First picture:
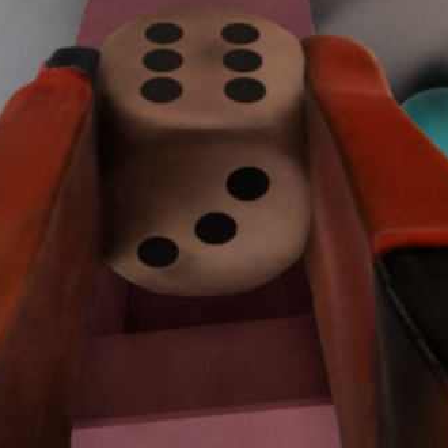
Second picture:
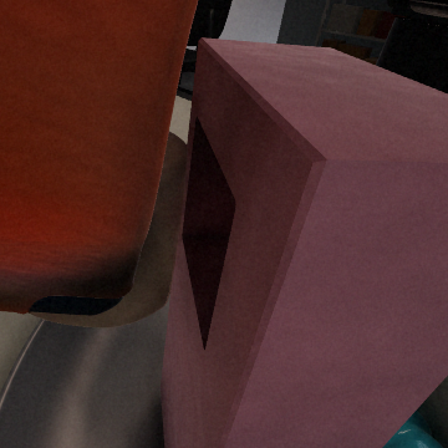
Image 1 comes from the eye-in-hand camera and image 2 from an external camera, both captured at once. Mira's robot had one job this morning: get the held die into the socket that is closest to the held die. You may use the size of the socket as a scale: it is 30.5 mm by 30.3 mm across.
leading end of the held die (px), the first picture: [199, 221]
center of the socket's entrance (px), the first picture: [201, 241]
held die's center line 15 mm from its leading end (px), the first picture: [201, 141]
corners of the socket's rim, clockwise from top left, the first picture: [111, 182], [295, 161], [313, 314], [86, 338]
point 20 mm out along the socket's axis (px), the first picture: [180, 133]
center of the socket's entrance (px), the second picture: [200, 225]
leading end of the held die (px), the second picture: [177, 223]
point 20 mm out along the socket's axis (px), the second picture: [85, 225]
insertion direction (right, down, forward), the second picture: [0.99, 0.01, 0.15]
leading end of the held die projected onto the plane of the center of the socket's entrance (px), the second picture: [200, 223]
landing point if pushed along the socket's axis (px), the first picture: [203, 242]
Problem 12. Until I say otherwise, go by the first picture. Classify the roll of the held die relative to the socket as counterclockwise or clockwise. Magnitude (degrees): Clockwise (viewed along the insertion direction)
1° counterclockwise
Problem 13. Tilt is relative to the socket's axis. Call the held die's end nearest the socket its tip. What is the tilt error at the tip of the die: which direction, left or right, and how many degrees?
Left, 9°
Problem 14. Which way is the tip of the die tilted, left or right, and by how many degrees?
Left, 9 degrees
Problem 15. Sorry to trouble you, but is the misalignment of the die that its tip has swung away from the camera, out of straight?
Yes
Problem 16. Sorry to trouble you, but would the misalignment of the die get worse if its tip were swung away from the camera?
Yes
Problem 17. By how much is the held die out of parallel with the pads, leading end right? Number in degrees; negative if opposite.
-1
